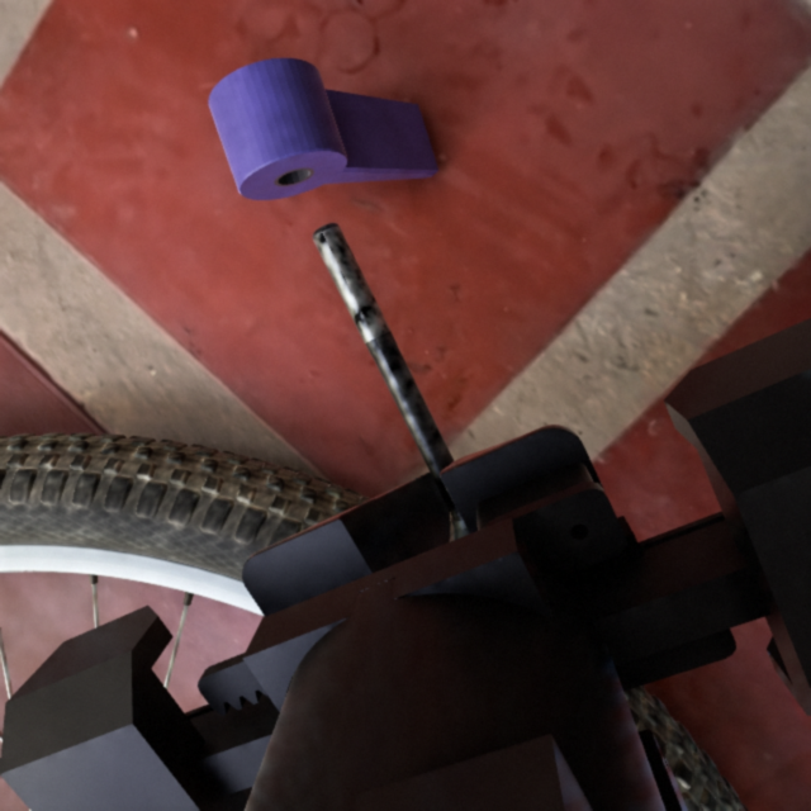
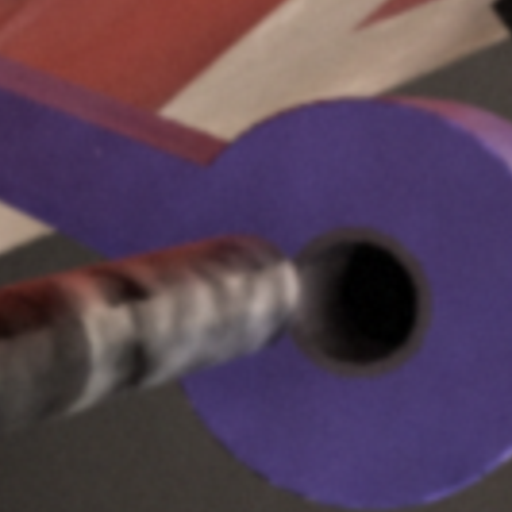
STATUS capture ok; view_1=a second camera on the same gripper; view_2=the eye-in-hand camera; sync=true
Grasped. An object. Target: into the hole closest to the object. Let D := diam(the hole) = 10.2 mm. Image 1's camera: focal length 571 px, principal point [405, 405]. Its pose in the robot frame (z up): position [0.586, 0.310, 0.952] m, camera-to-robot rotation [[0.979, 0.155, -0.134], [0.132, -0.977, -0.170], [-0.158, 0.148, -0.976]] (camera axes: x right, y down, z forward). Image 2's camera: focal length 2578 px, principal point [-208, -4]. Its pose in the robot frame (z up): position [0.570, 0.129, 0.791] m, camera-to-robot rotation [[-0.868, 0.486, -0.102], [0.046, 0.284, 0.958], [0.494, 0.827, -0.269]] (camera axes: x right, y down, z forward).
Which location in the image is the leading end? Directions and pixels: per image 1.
[324, 228]
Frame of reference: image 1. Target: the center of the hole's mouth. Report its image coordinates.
[294, 177]
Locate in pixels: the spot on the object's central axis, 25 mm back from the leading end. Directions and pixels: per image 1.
[360, 301]
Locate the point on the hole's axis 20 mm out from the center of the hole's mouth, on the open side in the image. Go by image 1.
[315, 241]
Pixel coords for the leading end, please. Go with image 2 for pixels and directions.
[250, 290]
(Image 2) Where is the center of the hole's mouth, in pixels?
[355, 302]
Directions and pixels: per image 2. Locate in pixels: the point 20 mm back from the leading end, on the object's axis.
[142, 321]
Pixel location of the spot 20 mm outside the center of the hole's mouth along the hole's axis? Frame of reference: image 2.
[296, 319]
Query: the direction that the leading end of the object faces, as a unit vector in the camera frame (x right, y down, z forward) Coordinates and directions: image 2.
[0.54, -0.01, 0.84]
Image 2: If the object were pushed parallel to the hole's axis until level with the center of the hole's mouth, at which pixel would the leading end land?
[301, 278]
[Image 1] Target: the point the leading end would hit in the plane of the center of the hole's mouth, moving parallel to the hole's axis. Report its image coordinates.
[306, 177]
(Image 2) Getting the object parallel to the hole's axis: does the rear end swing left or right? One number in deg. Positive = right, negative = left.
+7.6
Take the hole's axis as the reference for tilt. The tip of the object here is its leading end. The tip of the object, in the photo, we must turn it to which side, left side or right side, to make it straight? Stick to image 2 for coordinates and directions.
left
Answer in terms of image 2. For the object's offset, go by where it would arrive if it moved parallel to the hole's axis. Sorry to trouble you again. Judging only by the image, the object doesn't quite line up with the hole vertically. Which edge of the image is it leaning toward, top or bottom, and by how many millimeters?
Top, 1.9 mm
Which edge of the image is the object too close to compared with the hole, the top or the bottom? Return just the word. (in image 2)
top
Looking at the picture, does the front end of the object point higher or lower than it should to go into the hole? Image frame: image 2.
higher
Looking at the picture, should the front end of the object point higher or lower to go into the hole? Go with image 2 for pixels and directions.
lower
